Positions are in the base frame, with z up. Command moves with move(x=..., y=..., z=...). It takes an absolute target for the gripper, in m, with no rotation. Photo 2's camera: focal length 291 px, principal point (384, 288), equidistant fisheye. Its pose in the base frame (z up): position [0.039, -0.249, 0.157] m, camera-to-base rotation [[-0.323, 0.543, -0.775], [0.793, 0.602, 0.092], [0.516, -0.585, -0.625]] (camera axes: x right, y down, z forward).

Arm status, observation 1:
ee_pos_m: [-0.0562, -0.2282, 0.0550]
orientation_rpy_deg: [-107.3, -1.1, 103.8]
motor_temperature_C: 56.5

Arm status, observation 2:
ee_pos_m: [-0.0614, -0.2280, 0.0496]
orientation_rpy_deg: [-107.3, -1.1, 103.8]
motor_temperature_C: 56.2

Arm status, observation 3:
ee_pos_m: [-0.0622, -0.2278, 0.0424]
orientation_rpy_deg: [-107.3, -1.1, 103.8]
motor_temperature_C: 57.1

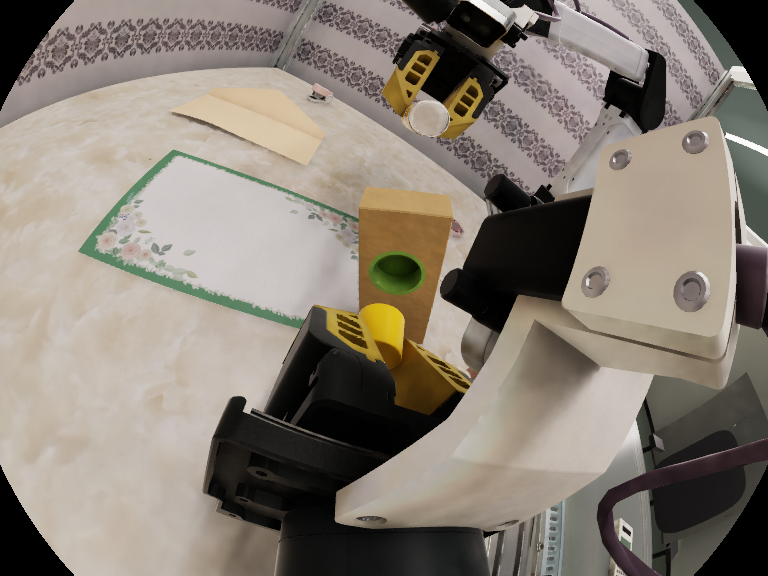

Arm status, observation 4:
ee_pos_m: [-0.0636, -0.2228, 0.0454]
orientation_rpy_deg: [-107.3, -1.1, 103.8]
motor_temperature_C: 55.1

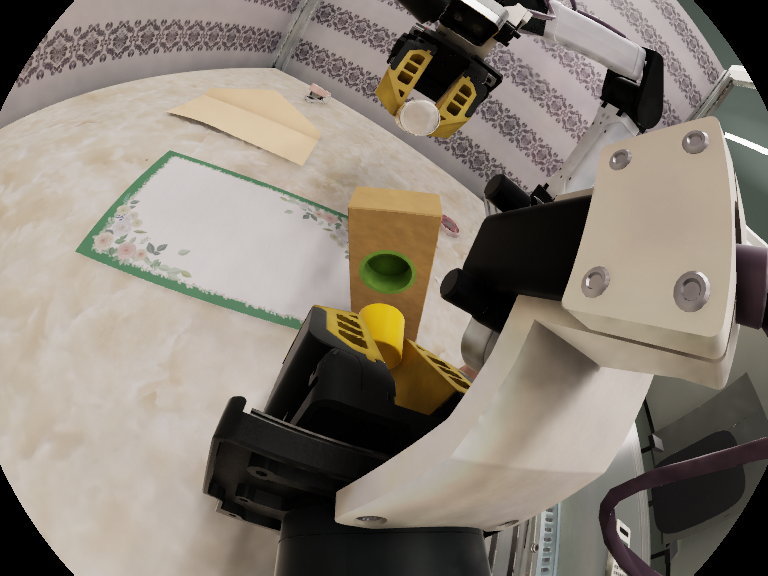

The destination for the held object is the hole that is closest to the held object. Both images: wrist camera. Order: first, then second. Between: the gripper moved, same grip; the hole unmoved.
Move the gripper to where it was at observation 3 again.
move(x=-0.0622, y=-0.2278, z=0.0424)
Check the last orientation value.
[-107.3, -1.1, 103.8]
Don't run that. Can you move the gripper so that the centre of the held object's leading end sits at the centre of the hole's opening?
move(x=-0.0976, y=-0.2337, z=0.0479)
